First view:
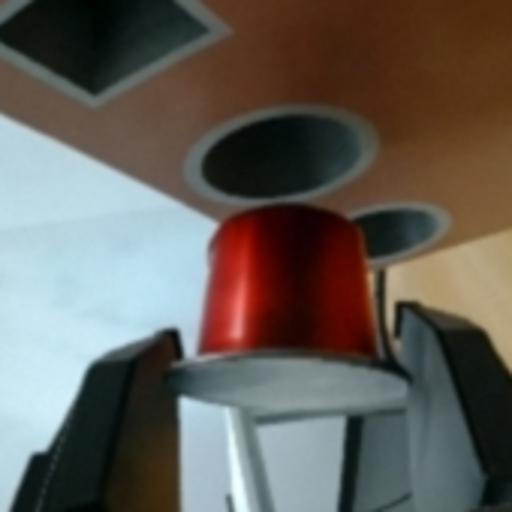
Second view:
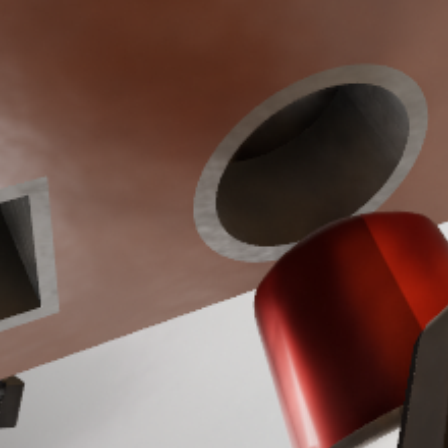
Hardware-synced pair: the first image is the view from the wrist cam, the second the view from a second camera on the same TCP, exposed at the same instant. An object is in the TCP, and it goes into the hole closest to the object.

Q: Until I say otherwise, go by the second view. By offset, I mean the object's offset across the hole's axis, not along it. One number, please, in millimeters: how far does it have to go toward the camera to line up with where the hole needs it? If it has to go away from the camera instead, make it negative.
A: -3.4 mm
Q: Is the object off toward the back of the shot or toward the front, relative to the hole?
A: Toward the front
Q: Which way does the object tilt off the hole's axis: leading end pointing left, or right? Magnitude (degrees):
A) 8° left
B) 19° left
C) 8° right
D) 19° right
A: C
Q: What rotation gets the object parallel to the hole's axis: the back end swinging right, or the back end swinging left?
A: Right
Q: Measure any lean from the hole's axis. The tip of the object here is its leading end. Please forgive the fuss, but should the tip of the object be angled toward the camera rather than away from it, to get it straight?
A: No
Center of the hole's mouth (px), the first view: (282, 160)
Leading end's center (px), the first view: (288, 216)
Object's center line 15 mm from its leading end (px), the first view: (287, 305)
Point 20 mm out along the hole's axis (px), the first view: (301, 266)
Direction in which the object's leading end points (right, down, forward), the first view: [0.02, -0.97, 0.24]
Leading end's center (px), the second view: (334, 243)
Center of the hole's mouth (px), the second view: (316, 168)
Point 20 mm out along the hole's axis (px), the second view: (395, 282)
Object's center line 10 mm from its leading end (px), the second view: (367, 315)
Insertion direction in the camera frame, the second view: [-0.49, -0.64, 0.59]
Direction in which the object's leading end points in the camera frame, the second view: [-0.39, -0.76, 0.52]
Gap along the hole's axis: 12.9 mm
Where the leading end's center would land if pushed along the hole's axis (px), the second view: (286, 170)
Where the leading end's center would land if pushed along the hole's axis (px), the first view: (276, 148)
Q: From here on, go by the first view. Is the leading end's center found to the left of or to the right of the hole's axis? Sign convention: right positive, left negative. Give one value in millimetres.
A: -0.5
